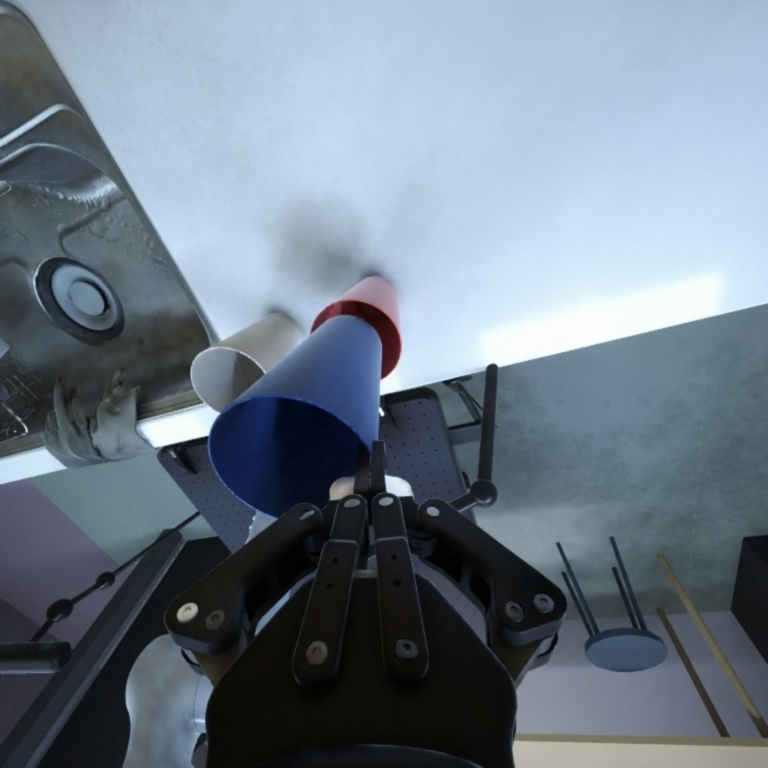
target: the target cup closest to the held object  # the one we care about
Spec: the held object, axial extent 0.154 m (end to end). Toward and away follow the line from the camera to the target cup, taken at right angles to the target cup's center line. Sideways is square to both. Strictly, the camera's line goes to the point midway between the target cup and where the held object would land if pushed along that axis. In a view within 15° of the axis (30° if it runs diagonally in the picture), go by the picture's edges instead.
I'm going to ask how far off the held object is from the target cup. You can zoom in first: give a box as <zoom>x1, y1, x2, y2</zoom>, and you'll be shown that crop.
<zoom>240, 230, 530, 520</zoom>
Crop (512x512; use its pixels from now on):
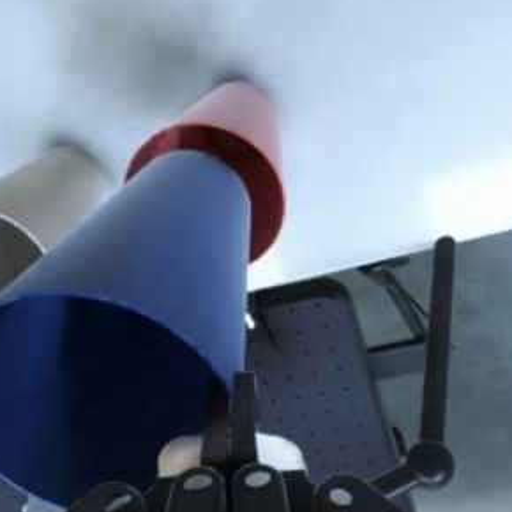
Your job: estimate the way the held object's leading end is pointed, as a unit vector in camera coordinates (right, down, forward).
[0.12, -0.51, 0.85]
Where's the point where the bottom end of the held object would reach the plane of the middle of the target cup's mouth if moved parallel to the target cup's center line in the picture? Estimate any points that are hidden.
(201, 185)
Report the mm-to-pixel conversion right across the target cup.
1.8
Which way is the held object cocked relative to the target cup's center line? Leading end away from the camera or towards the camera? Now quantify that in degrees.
0.5° towards
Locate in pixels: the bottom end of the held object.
(192, 205)
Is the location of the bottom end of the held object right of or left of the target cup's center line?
Left
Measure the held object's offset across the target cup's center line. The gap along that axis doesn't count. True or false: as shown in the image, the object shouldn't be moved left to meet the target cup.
True
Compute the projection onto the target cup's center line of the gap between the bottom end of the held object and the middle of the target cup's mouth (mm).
26.1
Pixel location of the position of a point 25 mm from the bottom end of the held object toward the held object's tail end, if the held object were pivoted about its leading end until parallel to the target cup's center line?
(182, 226)
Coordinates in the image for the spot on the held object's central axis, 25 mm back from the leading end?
(182, 227)
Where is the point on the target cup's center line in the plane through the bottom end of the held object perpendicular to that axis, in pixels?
(194, 224)
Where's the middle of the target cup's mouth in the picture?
(203, 203)
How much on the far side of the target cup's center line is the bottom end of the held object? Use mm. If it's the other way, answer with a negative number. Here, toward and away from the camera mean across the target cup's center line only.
-9.4
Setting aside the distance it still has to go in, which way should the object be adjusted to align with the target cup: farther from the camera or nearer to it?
Farther
